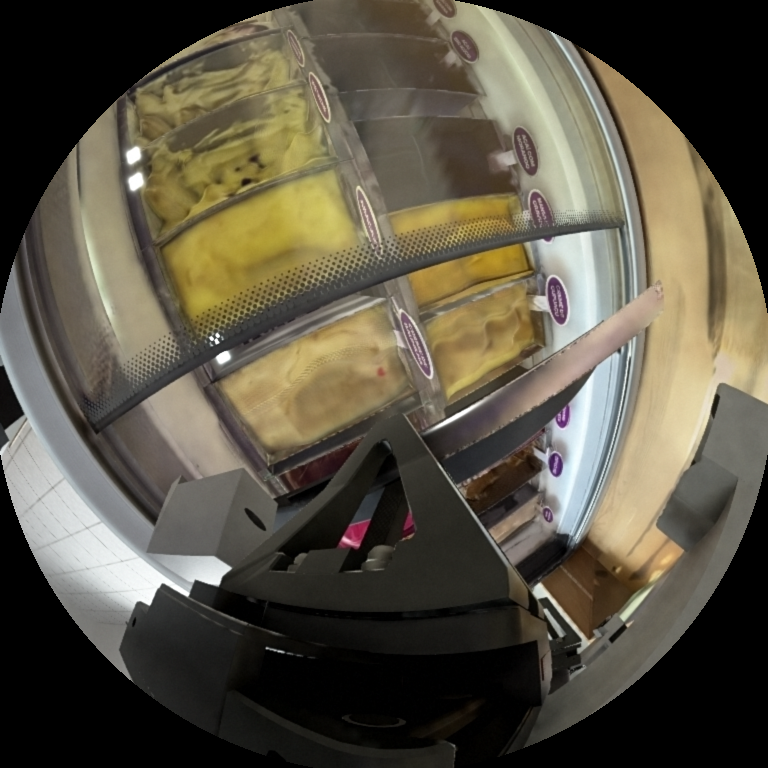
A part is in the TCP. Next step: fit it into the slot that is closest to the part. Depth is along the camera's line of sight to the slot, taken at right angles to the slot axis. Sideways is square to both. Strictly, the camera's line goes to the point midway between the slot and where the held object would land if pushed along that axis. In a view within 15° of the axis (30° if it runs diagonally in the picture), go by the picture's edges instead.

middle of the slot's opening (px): [255, 519]
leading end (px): [299, 507]
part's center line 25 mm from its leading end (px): [342, 489]
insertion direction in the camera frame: [-0.94, 0.33, 0.07]
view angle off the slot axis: 51°
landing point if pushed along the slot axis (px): [251, 516]
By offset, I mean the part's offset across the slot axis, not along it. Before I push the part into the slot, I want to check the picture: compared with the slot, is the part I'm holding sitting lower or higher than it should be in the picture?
higher
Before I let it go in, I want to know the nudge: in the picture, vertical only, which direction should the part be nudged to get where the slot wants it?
Down
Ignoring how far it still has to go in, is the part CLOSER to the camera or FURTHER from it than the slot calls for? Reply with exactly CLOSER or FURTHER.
CLOSER
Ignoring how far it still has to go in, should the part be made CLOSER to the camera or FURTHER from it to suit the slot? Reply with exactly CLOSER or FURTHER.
FURTHER
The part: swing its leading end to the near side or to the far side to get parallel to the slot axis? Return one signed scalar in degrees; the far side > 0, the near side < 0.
-12
